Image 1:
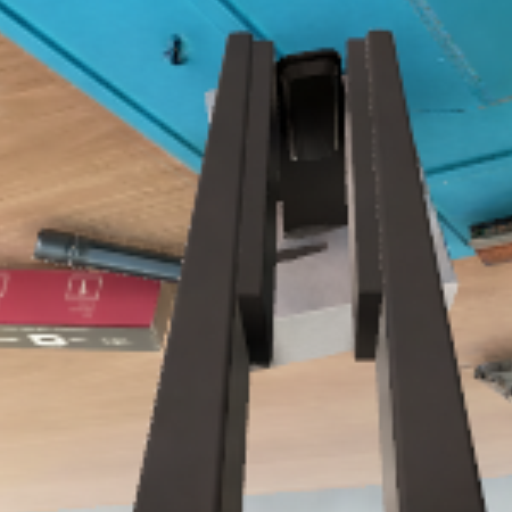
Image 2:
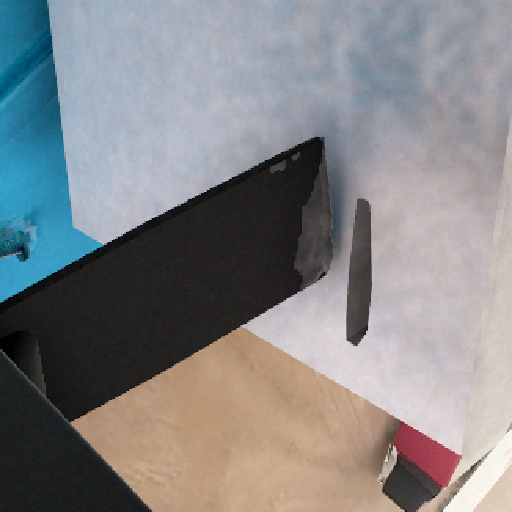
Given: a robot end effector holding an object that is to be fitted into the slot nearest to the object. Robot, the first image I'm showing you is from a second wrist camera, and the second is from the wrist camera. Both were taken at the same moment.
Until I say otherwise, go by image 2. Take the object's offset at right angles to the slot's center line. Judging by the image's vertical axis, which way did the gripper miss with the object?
Up
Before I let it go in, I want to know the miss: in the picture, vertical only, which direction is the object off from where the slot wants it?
Up
